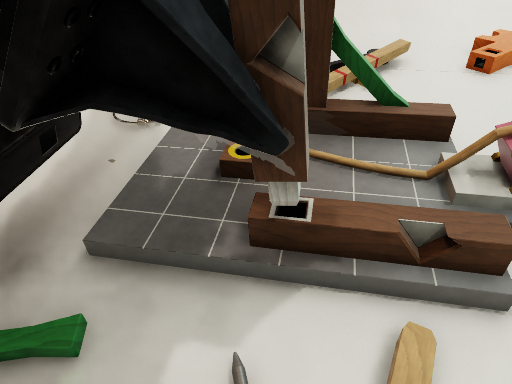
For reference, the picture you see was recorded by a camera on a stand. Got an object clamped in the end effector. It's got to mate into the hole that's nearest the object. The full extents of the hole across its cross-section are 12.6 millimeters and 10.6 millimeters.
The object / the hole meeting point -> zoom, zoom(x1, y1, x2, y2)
zoom(210, 130, 340, 260)
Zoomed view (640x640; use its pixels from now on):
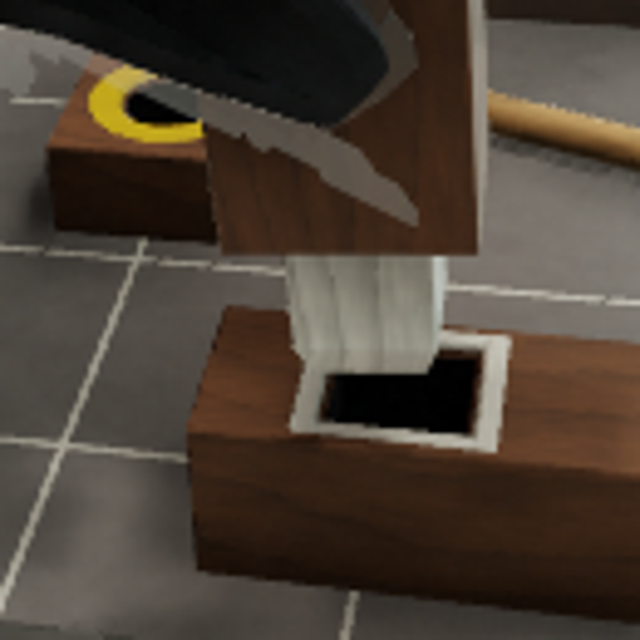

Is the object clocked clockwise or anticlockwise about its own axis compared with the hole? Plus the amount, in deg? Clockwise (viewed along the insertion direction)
2 degrees anticlockwise

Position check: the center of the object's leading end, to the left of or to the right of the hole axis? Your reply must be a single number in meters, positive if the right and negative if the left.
-0.003

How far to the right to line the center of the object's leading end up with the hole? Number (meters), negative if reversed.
0.003

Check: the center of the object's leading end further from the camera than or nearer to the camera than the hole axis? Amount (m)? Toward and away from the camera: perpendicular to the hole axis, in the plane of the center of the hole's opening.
0.003 m nearer

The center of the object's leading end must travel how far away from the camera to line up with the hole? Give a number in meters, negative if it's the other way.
0.003

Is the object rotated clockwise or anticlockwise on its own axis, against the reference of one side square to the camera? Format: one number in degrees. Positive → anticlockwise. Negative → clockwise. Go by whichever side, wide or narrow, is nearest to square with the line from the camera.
-9

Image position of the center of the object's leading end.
(373, 344)

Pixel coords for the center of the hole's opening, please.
(402, 382)

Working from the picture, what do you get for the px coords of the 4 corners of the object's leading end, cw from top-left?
(319, 312), (439, 314), (431, 377), (306, 375)

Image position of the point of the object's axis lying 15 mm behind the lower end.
(361, 201)

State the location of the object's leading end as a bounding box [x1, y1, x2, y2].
[306, 312, 439, 377]

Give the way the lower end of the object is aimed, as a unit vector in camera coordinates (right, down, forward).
[0.12, 0.79, 0.61]

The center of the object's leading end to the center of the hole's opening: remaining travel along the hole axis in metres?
0.007 m

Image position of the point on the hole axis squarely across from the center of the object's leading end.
(403, 322)

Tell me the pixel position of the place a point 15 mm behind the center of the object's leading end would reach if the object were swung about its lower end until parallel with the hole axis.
(375, 200)
